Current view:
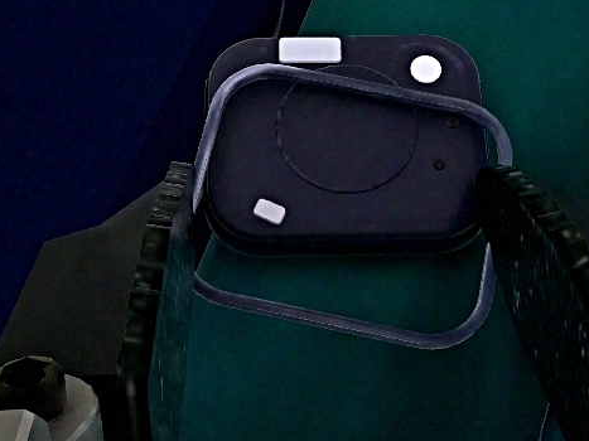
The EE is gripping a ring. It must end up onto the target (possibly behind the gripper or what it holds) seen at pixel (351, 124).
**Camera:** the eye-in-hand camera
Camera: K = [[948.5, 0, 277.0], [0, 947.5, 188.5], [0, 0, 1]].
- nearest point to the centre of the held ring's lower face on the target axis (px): [352, 123]
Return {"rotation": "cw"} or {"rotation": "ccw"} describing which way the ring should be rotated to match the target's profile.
{"rotation": "ccw"}
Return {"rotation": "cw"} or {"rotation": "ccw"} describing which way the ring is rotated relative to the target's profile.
{"rotation": "cw"}
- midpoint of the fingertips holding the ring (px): [334, 188]
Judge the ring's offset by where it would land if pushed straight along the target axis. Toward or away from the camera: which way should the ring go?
Away from the camera
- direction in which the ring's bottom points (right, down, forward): [0.01, 0.36, 0.93]
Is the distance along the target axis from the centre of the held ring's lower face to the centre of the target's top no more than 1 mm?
yes
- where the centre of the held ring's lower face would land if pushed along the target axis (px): [345, 203]
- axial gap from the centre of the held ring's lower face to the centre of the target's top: 0.6 mm
